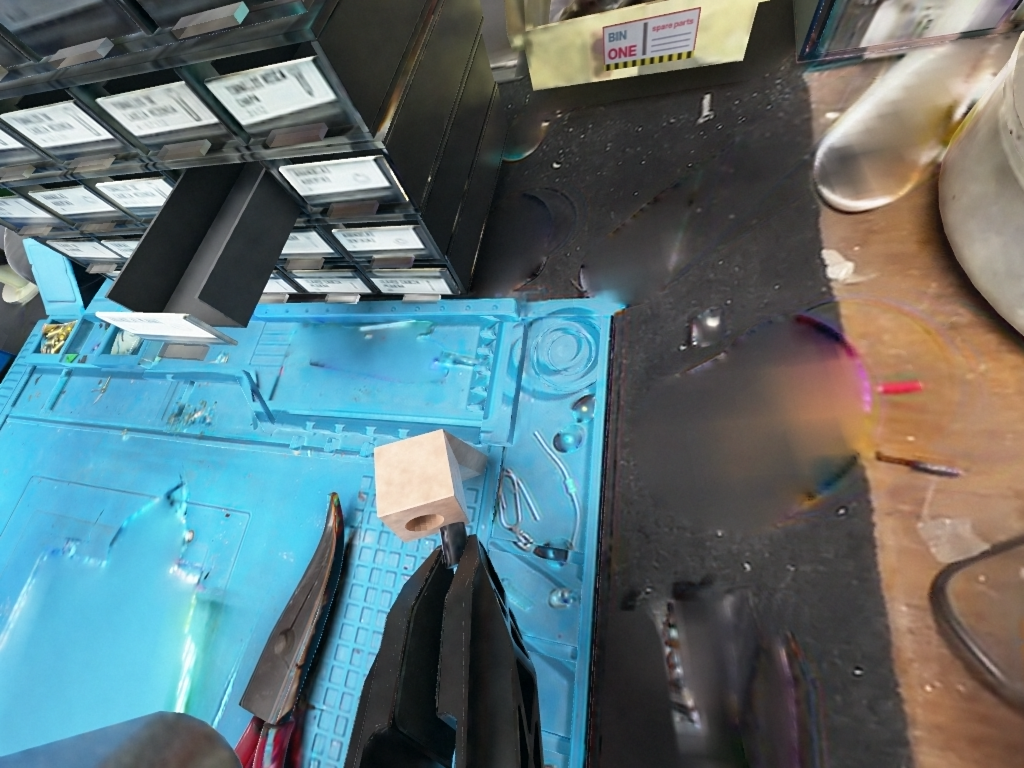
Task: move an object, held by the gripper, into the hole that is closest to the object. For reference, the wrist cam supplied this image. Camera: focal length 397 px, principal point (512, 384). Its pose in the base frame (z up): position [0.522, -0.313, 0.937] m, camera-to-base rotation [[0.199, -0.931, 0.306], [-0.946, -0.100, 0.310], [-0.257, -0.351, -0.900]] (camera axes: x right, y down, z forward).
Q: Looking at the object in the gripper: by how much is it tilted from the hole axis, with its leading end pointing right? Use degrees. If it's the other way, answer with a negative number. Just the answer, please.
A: -2
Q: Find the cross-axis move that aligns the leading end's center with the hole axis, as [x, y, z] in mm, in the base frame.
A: [-3.5, 7.2, 3.3]
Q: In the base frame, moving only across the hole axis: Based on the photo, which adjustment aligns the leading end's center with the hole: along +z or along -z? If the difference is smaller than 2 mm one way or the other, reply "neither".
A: +z
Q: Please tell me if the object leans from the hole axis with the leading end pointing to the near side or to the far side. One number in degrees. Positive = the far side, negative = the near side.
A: -11
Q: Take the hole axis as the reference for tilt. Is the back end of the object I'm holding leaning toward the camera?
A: No.
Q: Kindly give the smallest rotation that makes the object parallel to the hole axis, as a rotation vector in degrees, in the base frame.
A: [-5, 9, 3]
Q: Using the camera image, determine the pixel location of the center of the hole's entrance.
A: (424, 523)
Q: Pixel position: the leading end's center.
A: (451, 525)
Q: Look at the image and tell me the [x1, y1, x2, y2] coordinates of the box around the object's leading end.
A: [439, 521, 464, 529]
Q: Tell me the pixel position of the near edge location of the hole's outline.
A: (423, 515)
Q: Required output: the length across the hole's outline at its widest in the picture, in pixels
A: 40
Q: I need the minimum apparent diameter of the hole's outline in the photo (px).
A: 15
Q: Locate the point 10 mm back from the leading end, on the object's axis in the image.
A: (457, 557)
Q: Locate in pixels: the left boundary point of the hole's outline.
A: (405, 527)
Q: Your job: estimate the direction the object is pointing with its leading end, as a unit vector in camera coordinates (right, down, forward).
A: [-0.26, -0.85, 0.46]
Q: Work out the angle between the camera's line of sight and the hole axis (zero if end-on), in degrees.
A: 68
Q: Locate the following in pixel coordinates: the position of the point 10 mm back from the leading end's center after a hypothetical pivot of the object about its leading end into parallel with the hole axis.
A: (456, 556)
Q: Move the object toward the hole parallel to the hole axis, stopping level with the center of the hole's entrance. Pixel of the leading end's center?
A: (450, 517)
